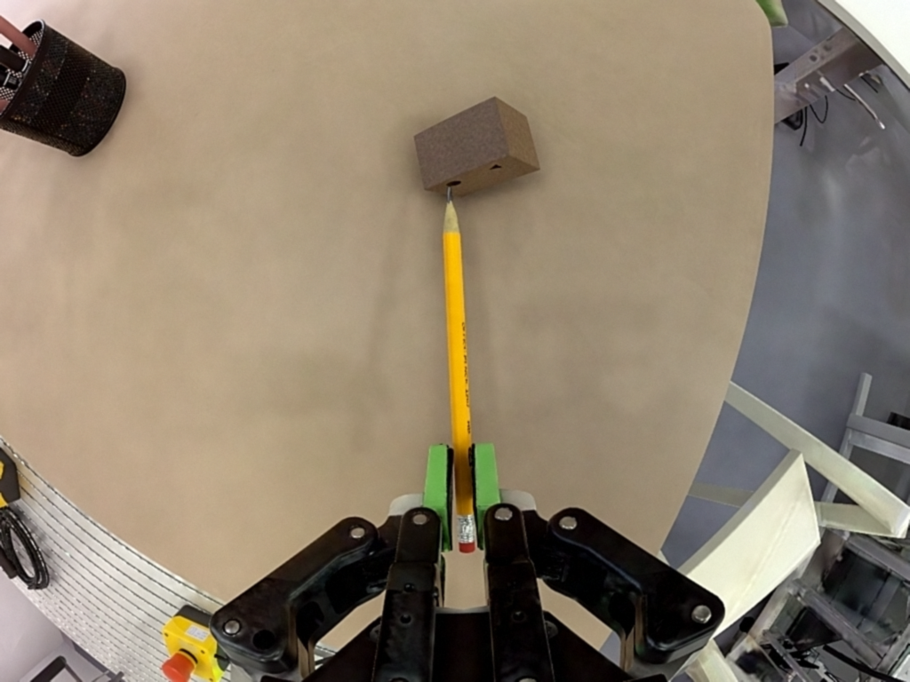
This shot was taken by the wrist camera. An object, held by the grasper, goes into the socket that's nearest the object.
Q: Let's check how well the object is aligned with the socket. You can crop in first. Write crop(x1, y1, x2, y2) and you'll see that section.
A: crop(410, 150, 510, 250)
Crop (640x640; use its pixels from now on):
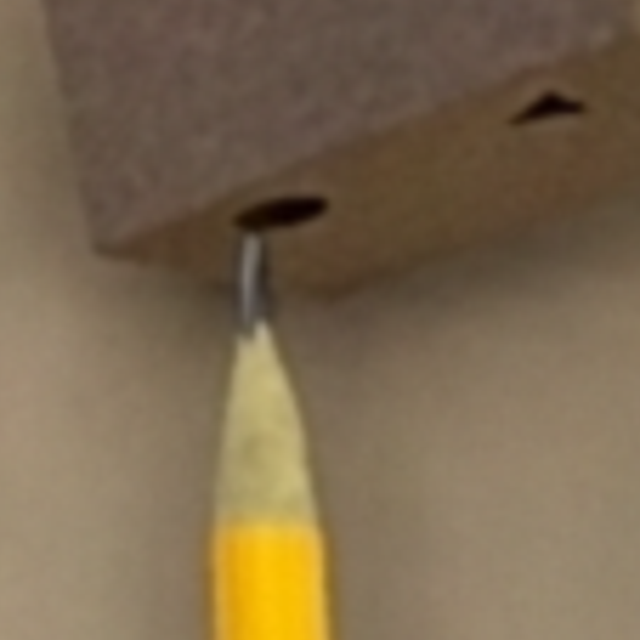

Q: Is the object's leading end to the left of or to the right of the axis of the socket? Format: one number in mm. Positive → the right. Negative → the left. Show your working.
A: Leading end at (251, 229), socket at (280, 213)
Gap along the axis ≈ 0.9 mm
Pushed straight in, it lands at (248, 218)
Its miss has a component of 32.5 px to the left
Scale that way ≈ 13.57 px/mm
Offset = 32.5 / 13.57 = 2.4 mm
Answer: -2.4

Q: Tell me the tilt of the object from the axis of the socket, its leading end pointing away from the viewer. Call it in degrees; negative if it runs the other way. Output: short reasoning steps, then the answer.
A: If it were straight, the object would be seen about 73° from end-on
It's seen about 58° from end-on
Its tail end leans 73 - 58 = 15° toward the viewer, so its leading end points away from the viewer
Answer: 15

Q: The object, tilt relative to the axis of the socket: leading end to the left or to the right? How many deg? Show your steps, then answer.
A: Leading end at (251, 229)
20 mm back along its center line: (263, 467)
If it were straight, that would be at (303, 485)
The difference has a component of 35.1 px to the left
At about 13.98 px/mm, that's 35.1 / 13.98 = 2.5 mm
Its tail end leans asin(2.5 / 20) = 7° that way, so its leading end points to the right
Answer: right, 7 deg
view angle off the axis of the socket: 72 deg
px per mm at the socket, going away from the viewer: 4.0
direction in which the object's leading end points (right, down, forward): [-0.05, -0.98, 0.18]
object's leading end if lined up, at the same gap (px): (283, 224)
